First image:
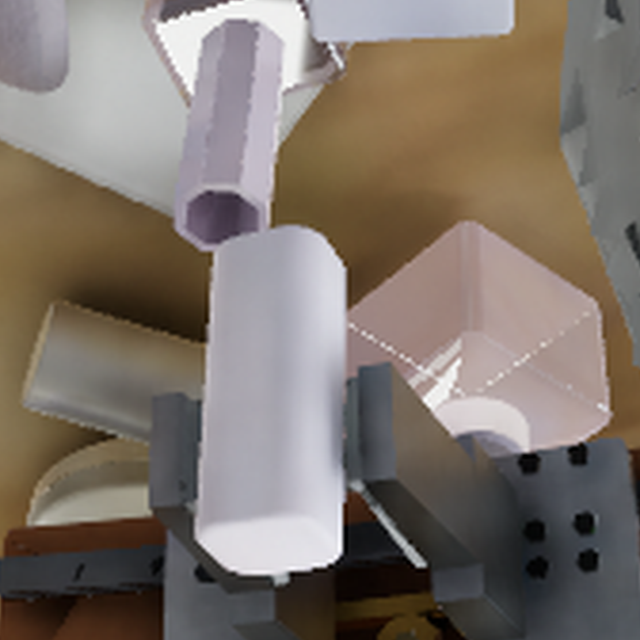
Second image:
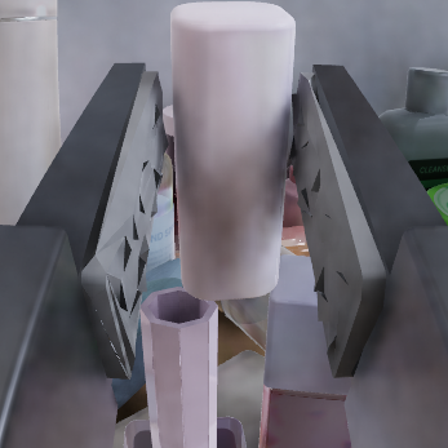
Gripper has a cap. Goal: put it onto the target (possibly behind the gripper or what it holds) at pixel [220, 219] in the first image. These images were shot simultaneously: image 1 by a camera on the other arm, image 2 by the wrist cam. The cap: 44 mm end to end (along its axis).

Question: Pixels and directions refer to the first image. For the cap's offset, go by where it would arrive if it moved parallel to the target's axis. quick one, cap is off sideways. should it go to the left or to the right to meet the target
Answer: to the left

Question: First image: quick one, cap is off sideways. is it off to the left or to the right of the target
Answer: to the right

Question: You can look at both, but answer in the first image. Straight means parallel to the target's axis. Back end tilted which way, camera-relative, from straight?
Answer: Away from the camera.

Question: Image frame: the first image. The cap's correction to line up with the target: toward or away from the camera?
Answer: Away

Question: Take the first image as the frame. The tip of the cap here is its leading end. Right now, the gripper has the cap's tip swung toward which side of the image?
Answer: Left
